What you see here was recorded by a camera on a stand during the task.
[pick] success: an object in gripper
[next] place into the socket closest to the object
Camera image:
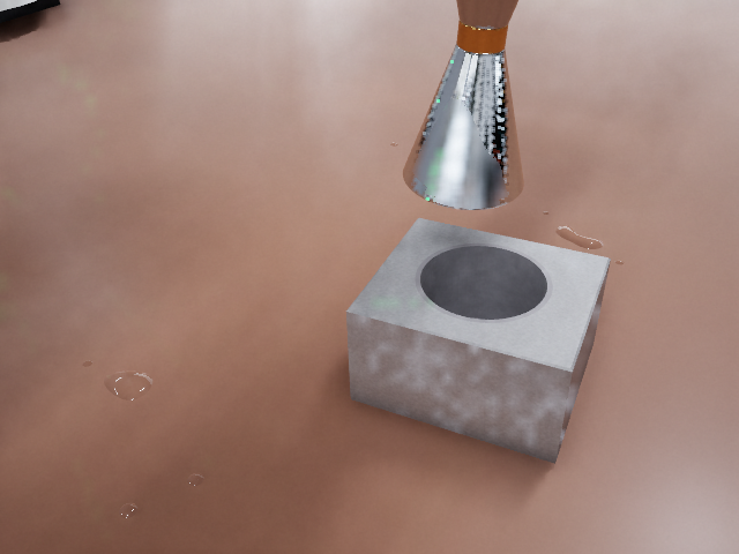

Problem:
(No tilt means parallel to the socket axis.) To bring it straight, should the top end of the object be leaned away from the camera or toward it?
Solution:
Lean it 2.0 degrees away from the camera.
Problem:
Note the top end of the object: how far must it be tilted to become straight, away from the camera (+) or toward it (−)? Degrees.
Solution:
2.0°
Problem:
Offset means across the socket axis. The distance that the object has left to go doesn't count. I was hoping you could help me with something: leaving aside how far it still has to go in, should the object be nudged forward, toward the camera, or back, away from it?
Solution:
forward
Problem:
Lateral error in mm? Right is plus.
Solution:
-10 mm
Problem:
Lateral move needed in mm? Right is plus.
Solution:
10 mm
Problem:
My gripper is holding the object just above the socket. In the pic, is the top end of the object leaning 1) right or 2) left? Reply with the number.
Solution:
1
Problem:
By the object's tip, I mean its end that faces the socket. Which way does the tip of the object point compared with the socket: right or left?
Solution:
Left
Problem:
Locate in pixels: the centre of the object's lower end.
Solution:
(462, 177)
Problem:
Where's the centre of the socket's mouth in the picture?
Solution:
(483, 280)
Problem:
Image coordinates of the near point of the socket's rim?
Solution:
(481, 319)
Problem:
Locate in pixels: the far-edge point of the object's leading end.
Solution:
(465, 149)
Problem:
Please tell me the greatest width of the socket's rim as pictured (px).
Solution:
127 px
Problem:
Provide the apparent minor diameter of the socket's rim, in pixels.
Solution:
73 px
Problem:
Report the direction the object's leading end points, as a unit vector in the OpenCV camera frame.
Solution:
[-0.04, 0.79, 0.62]
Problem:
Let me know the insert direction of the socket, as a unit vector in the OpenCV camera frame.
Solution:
[0.02, 0.81, 0.58]
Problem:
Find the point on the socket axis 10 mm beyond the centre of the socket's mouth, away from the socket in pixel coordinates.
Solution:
(485, 257)
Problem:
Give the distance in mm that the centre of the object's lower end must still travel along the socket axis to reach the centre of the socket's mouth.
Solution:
28 mm
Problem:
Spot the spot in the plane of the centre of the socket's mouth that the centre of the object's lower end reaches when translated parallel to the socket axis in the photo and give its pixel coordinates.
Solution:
(459, 242)
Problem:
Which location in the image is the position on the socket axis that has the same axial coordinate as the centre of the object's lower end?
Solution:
(488, 212)
